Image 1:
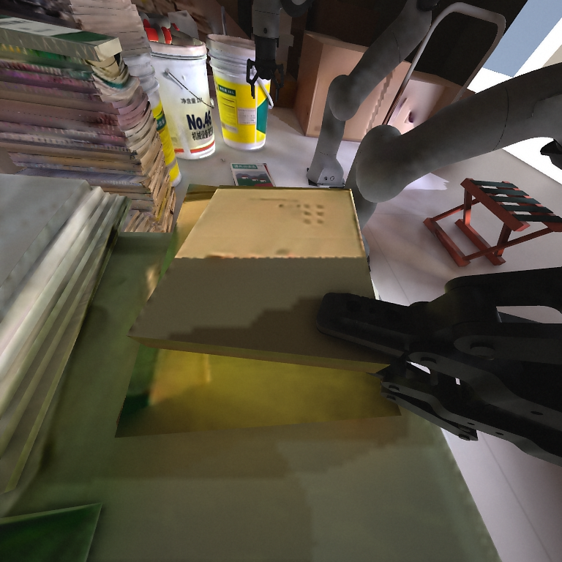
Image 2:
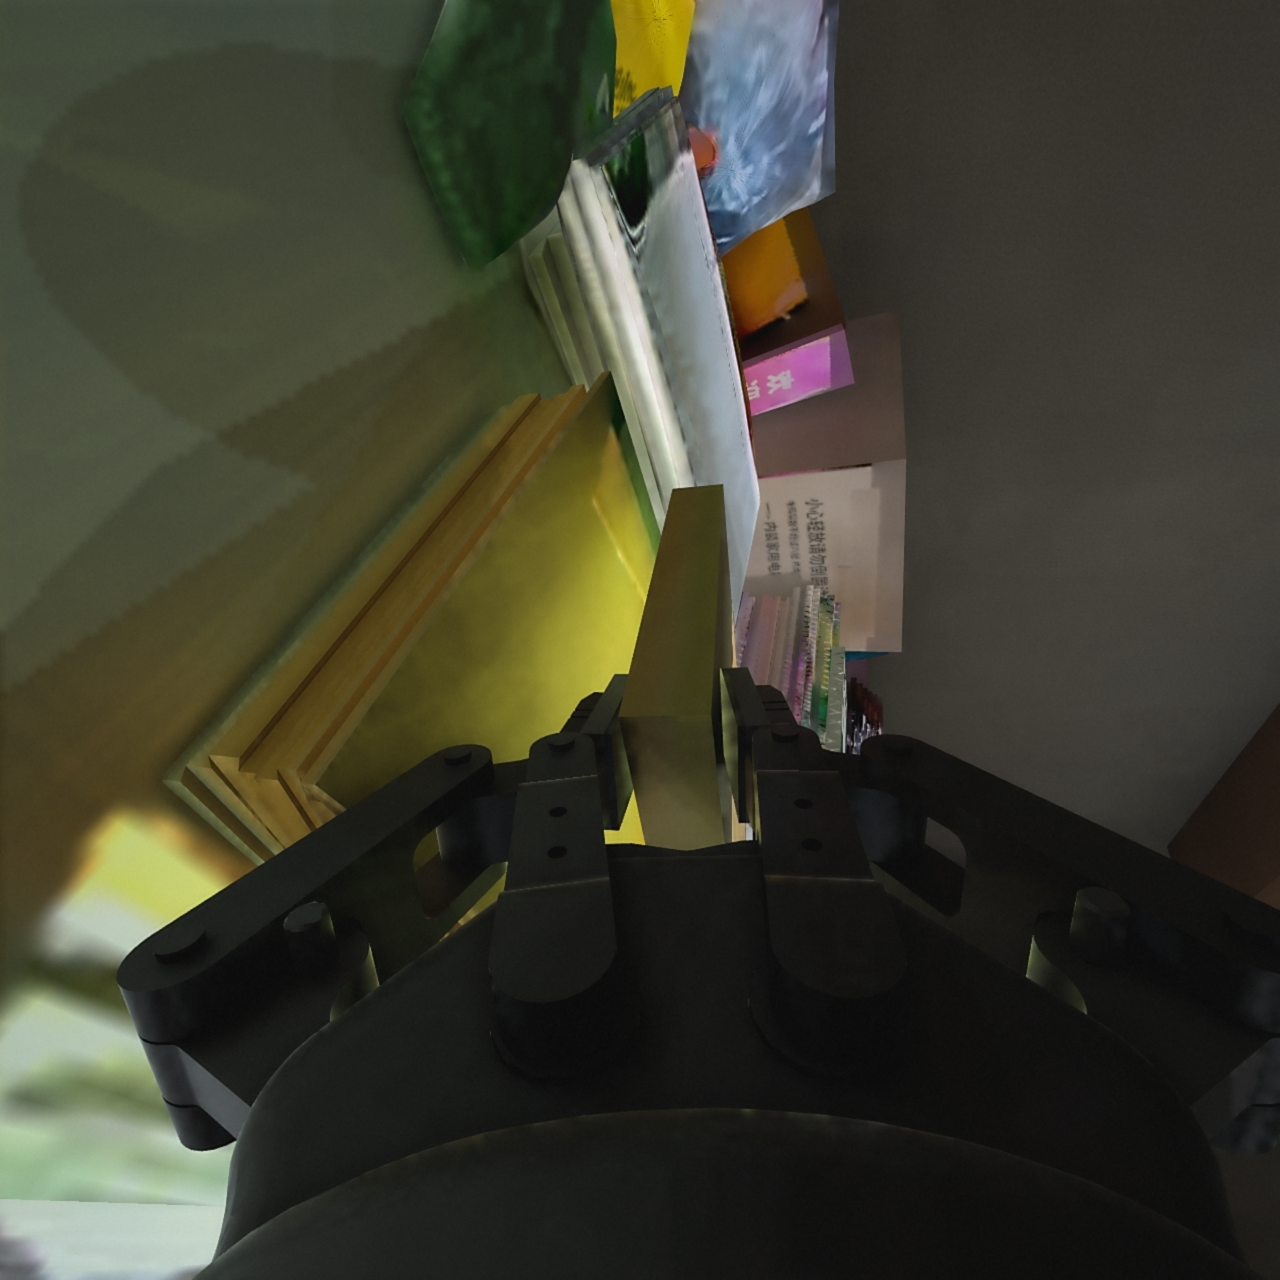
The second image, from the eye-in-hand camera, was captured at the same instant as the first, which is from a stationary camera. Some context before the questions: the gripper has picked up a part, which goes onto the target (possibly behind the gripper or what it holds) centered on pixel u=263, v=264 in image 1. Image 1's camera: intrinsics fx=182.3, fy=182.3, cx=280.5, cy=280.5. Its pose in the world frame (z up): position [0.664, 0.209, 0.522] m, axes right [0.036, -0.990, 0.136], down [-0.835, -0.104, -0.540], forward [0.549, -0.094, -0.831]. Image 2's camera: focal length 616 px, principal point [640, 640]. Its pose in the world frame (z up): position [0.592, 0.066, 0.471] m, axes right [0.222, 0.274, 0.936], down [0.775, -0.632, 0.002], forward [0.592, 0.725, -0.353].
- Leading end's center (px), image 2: [682, 765]

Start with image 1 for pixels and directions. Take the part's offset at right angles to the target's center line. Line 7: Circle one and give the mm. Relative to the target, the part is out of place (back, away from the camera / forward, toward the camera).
Forward, toward the camera, 7.9 mm

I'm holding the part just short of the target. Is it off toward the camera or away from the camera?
It's off toward the camera.
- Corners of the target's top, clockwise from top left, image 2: [611, 350], [723, 751], [659, 1090], [316, 788]
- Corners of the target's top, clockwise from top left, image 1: [188, 183], [324, 195], [401, 414], [97, 451]
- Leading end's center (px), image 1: [273, 257]
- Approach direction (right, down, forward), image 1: [-0.14, 0.54, 0.83]
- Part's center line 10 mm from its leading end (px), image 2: [710, 765]
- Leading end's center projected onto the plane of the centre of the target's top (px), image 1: [271, 272]
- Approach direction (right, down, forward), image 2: [-0.94, 0.00, 0.35]
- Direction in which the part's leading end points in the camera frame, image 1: [0.03, 0.61, 0.79]

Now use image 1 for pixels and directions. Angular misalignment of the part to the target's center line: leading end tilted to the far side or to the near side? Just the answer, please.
Near side

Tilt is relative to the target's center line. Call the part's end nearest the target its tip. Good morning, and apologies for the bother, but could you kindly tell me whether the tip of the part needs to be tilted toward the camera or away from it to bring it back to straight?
Away
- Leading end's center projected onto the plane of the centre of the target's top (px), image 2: [627, 761]
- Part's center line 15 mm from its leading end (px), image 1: [272, 243]

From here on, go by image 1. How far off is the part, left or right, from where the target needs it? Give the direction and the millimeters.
8.1 mm right
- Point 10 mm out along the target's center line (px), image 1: [263, 257]

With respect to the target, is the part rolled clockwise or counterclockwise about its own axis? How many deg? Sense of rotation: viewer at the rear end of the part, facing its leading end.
Clockwise, 11 degrees
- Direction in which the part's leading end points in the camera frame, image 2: [-0.98, 0.05, 0.19]
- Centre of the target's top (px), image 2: [638, 759]

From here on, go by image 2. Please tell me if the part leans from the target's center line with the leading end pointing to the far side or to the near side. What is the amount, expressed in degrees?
Near side, 9 degrees

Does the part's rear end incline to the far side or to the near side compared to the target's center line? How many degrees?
Far side, 9 degrees
